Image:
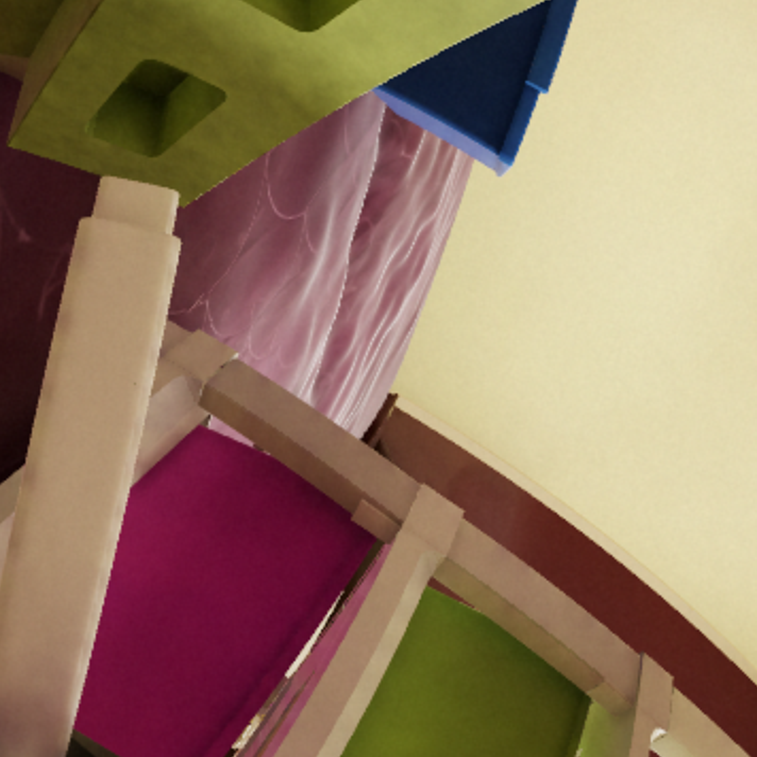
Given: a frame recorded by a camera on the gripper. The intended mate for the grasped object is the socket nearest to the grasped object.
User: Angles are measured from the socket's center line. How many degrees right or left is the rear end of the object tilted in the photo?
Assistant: 2° left.
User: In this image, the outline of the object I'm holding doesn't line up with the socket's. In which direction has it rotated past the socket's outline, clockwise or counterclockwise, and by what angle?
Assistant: Counterclockwise, 21°.
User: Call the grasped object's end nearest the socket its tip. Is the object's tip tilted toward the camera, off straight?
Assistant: Yes.
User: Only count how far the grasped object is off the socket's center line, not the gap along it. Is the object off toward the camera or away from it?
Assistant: toward
